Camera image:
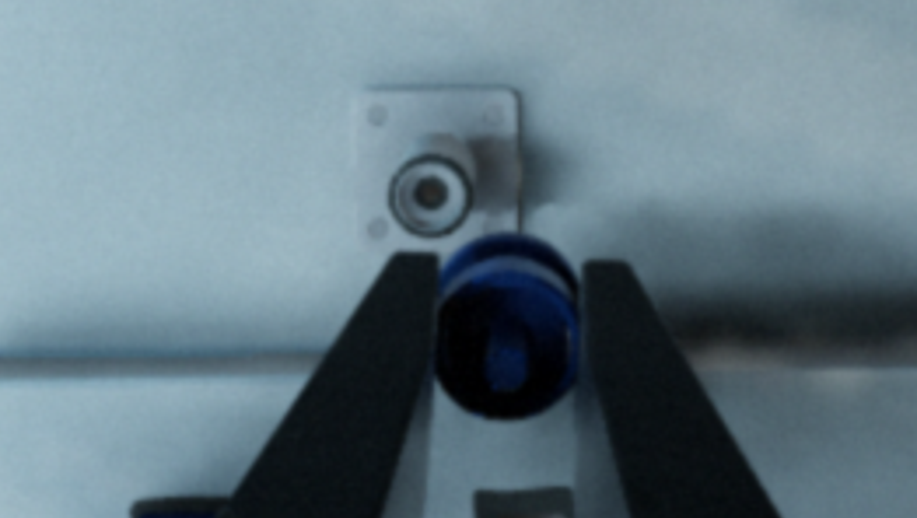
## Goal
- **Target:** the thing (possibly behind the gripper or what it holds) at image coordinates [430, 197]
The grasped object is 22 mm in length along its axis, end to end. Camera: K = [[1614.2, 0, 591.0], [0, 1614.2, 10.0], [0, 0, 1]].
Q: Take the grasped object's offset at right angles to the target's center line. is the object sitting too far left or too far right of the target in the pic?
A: too far right

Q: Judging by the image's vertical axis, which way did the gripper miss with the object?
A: Down
